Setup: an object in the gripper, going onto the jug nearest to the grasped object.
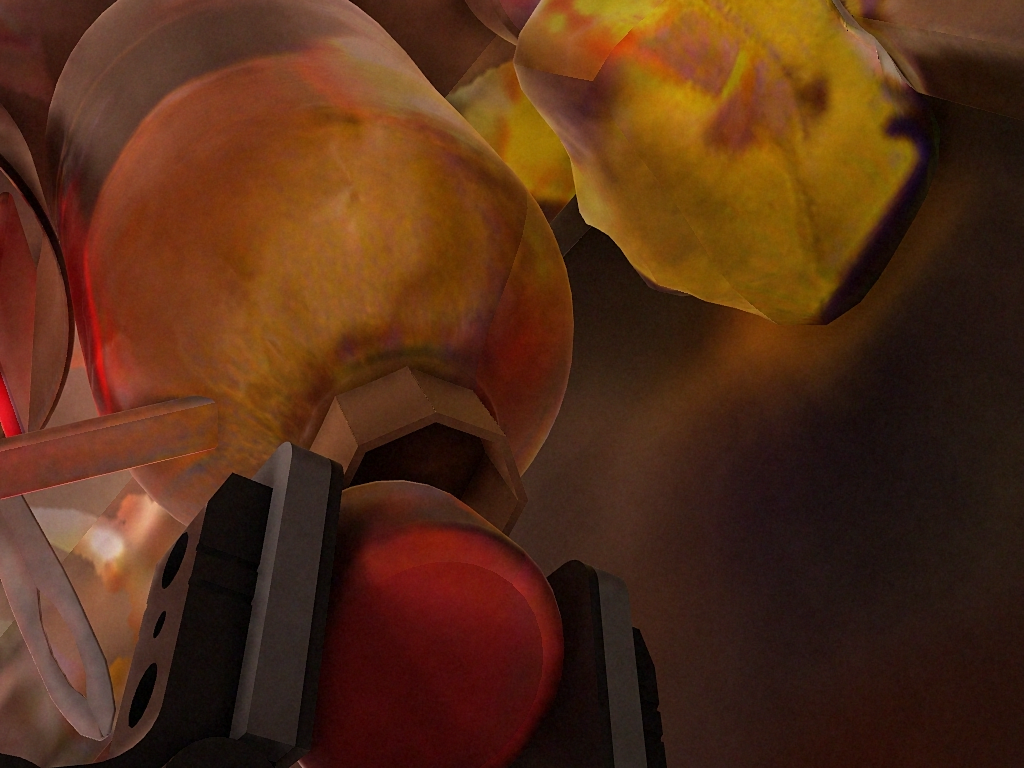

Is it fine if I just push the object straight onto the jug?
No. Tilt the object's tail end 9° left and 10° farther from the camera, pivoting on its leading end. Move the object 11.8 mm right and 2.4 mm closer to the camera. Then guide it straight on.
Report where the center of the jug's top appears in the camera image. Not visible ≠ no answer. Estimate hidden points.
[429, 508]
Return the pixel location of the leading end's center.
[379, 608]
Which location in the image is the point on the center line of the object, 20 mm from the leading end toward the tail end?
[429, 670]
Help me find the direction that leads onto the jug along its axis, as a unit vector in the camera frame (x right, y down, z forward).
[-0.32, -0.39, 0.86]
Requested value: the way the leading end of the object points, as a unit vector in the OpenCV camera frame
[-0.40, -0.19, 0.90]
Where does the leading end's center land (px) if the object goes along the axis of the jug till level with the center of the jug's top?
[359, 557]
